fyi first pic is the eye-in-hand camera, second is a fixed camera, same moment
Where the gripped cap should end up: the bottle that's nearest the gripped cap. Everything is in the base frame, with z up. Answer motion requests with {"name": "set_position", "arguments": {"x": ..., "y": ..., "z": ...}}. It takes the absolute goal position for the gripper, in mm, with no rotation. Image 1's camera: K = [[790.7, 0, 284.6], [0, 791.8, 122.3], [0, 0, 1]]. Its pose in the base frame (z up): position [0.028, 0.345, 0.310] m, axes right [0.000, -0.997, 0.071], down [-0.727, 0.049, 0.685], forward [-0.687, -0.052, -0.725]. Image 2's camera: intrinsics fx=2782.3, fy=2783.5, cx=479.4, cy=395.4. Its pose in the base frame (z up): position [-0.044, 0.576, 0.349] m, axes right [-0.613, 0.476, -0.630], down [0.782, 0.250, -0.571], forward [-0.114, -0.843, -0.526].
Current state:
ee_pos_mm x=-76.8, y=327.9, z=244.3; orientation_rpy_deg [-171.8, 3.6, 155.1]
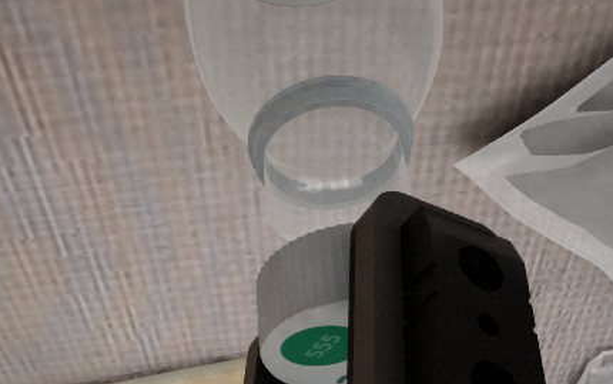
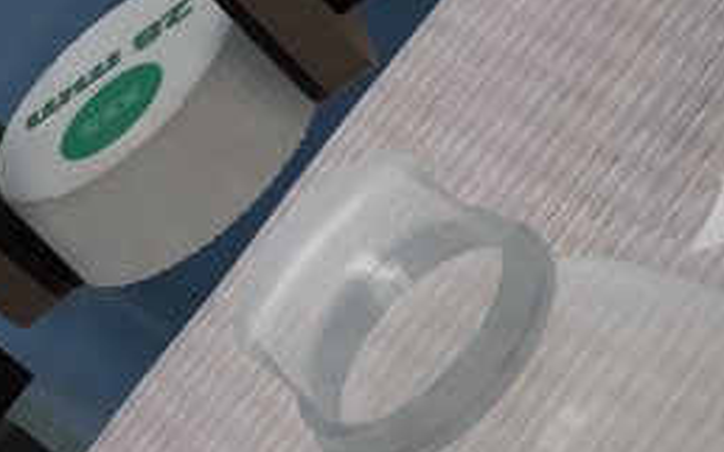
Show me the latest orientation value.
[-171.8, 3.6, 155.1]
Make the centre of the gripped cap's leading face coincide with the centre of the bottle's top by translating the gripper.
{"name": "set_position", "arguments": {"x": -79.3, "y": 328.0, "z": 227.2}}
